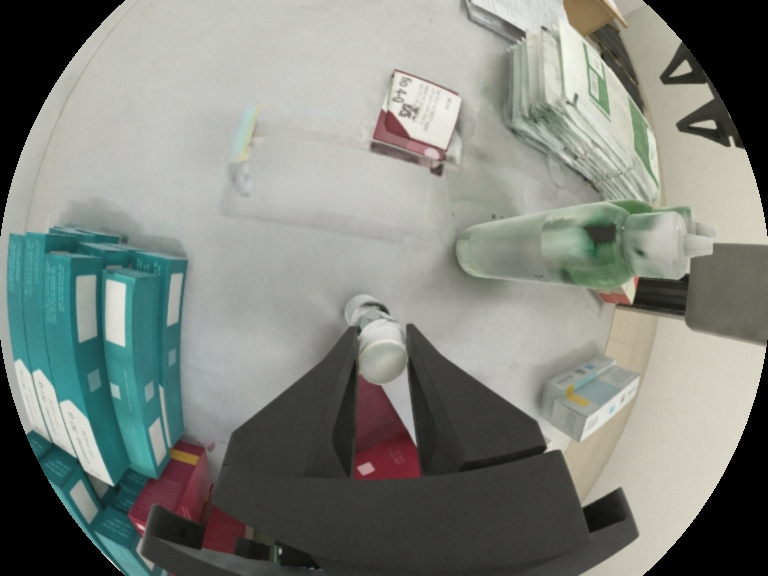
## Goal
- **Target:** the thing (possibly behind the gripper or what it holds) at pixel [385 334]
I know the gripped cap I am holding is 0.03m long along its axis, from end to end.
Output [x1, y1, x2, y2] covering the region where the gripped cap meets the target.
[310, 310, 420, 420]
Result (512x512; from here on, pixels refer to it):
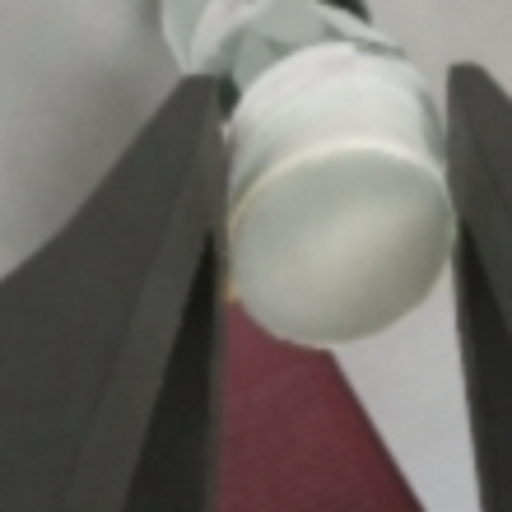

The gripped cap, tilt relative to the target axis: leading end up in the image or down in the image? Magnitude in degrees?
1° up

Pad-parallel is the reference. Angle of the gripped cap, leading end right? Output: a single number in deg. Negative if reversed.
-1

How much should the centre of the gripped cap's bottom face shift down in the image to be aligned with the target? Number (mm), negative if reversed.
-1.1

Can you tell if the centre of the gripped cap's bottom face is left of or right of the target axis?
Left

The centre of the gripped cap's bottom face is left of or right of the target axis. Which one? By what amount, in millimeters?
3.4 mm left

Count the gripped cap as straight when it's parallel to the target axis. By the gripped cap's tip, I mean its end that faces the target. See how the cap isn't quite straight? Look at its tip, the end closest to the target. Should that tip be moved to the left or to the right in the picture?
Left

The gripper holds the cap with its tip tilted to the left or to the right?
The tip is tilted to the right.

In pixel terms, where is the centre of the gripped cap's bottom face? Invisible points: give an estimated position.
(331, 140)

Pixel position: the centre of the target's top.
(349, 113)

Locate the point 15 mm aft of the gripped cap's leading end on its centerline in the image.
(335, 189)

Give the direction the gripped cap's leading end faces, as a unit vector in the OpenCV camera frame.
[-0.03, -0.11, 0.99]

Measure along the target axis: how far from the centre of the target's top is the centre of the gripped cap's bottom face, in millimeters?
5.8 mm

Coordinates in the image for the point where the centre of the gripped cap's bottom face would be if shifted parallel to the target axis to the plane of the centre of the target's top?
(318, 125)
